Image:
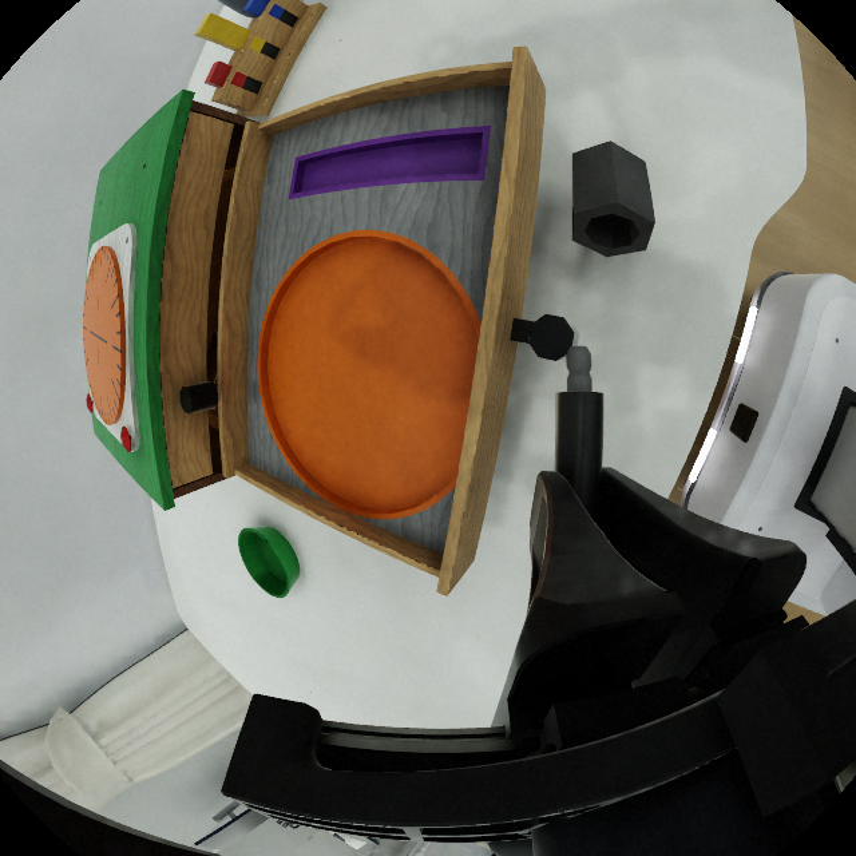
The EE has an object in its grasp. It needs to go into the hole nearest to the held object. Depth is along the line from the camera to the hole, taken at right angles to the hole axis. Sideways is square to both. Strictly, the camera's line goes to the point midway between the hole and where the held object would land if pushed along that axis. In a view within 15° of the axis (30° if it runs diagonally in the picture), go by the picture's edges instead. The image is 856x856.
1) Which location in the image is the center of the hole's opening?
(612, 232)

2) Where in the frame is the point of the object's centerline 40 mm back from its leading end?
(577, 476)

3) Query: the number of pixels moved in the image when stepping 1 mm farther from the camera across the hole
1.8

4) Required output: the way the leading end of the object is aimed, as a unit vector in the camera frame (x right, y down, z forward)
[0.00, -1.00, -0.05]

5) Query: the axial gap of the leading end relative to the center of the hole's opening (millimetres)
42.5 mm

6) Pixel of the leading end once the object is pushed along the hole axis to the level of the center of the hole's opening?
(582, 237)

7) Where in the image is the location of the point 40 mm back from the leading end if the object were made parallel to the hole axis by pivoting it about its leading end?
(563, 477)

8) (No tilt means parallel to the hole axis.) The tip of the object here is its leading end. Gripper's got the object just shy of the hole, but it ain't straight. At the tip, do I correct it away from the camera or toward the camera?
Away

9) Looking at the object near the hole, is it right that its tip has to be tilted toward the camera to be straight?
No

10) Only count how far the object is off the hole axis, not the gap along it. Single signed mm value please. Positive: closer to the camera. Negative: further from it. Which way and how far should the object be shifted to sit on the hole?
3.7

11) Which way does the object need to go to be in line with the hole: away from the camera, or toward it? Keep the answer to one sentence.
It needs to go toward the camera.

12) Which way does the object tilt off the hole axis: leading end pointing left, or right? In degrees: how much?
Left, 6 deg

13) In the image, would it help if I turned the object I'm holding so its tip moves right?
Yes

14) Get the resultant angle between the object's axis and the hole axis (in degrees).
14 deg
